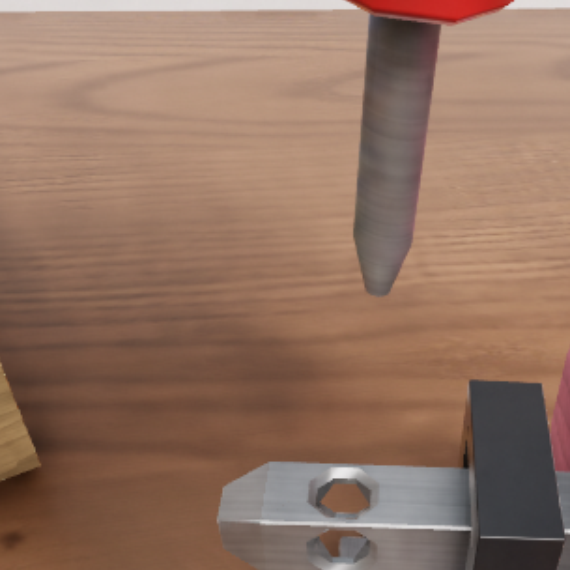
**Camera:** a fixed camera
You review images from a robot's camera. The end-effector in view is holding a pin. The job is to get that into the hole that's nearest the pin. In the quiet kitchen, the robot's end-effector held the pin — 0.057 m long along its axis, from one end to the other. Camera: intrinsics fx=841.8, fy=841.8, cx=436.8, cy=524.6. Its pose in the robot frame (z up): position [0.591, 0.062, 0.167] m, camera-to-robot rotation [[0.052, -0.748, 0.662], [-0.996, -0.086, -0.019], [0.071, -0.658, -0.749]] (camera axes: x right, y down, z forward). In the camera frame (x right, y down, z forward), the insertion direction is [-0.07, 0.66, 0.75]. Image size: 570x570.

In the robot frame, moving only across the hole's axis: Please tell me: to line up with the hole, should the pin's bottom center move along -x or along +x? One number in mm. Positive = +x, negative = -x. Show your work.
Move right ≈ -3.7 mm, along [0.11, -0.99, 0.00]
Move farther from the camera ≈ 2.3 mm, along [0.99, 0.11, 0.00]
x: -3.7 × 0.11 + 2.3 × 0.99 = 1.9 mm
Answer: +1.9
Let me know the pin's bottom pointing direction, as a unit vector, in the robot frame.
[0.02, 0.07, -1.00]
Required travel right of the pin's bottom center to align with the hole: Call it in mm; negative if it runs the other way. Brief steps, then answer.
Bottom at [377, 291], hole at [343, 492]
Gap along the axis ≈ 31.6 mm
Pushed straight in, it lands at [373, 506]
Its miss has a component of 29.3 px right
Scale that way ≈ 7.84 px/mm
Offset = 29.3 / 7.84 = 3.7 mm
Answer: -3.7
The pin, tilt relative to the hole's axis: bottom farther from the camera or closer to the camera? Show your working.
Bottom at [377, 291]
20 mm back along its center line: [398, 83]
If it were straight, that would be at [381, 78]
The difference has a component of 3.2 px closer to the camera
At about 5.01 px/mm, that's 3.2 / 5.01 = 0.6 mm
Its top leans asin(0.6 / 20) = 2° that way, so its bottom points farther from the camera
Answer: farther
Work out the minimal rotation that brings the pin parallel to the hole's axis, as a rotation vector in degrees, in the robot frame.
[-4, 1, 0]
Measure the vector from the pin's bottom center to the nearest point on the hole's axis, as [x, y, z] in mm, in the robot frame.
[1.9, 4.0, 0.0]
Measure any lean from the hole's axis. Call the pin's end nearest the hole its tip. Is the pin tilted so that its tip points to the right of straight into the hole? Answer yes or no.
no
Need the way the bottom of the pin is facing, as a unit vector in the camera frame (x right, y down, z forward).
[-0.14, 0.63, 0.76]
